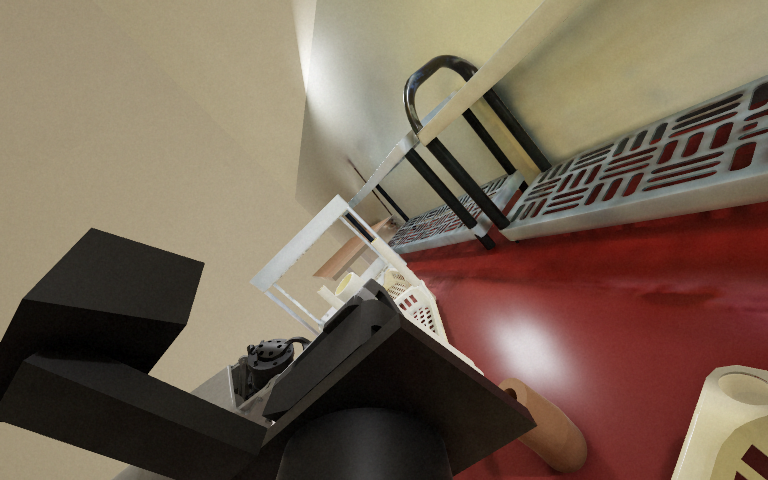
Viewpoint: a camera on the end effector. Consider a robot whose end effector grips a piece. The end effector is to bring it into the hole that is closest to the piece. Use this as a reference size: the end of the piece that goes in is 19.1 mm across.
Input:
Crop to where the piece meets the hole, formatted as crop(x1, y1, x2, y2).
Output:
crop(440, 340, 540, 440)
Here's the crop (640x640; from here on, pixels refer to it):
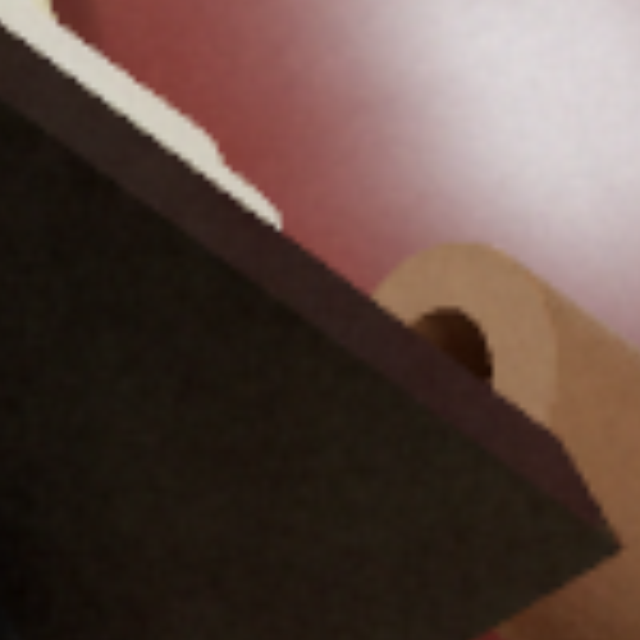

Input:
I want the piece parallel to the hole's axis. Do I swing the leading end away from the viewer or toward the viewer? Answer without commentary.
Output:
toward

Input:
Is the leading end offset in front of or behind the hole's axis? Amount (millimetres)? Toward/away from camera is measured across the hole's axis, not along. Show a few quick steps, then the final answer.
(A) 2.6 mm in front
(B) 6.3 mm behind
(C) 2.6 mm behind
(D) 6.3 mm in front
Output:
Leading end at [233, 245], hole at [431, 387]
Gap along the axis ≈ 29.2 mm
Pushed straight in, it lands at [419, 379]
Its miss has a component of 14.5 px away from the viewer
Scale that way ≈ 5.58 px/mm
Offset = 14.5 / 5.58 = 2.6 mm
Answer: C

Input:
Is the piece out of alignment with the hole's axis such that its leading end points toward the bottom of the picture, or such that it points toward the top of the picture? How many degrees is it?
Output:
0°

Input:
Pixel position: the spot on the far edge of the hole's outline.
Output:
[386, 355]

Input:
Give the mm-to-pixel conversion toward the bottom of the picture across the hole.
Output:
8.1
